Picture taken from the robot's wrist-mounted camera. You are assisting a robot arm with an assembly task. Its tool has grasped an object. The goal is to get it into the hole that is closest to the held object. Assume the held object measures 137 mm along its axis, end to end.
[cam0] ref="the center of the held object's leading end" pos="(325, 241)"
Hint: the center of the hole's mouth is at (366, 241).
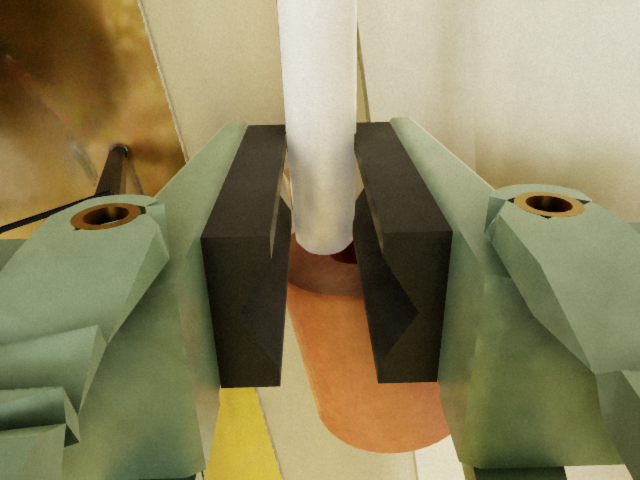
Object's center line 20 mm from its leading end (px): (322, 152)
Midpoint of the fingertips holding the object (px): (320, 178)
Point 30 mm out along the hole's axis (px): (339, 100)
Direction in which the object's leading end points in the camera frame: [0.04, 0.84, 0.54]
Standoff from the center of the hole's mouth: 2.0 mm
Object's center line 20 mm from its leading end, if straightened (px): (304, 151)
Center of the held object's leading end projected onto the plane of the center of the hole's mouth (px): (327, 249)
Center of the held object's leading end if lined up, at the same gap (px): (364, 233)

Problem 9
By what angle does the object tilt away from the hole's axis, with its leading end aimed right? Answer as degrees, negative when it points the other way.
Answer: -9

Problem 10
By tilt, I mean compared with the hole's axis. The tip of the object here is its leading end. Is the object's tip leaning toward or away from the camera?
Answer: It's leaning away from the camera.
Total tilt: 11°
